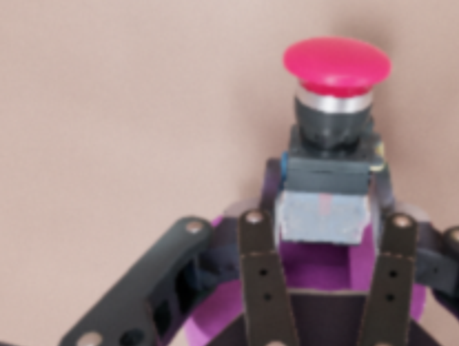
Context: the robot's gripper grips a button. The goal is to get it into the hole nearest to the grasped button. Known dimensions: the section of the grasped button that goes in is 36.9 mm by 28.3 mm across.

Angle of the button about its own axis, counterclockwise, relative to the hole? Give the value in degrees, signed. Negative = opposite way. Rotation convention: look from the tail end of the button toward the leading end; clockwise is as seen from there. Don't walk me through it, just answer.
0.9

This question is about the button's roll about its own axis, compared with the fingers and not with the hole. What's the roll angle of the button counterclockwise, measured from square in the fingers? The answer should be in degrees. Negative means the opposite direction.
0.7

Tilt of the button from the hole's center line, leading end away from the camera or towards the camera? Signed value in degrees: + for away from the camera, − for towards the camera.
-0.2

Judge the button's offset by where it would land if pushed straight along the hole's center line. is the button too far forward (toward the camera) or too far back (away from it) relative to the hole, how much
too far back, 9.5 mm

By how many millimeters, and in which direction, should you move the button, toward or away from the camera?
9.5 mm toward the camera

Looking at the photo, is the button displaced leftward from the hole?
No
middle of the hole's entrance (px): (305, 265)
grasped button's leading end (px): (320, 224)
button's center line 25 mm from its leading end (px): (325, 176)
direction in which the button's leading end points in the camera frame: [-0.09, 0.86, 0.51]
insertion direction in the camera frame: [-0.10, 0.85, 0.51]
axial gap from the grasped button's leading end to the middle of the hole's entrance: 15.7 mm
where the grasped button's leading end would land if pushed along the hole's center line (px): (317, 251)
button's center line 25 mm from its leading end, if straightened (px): (326, 177)
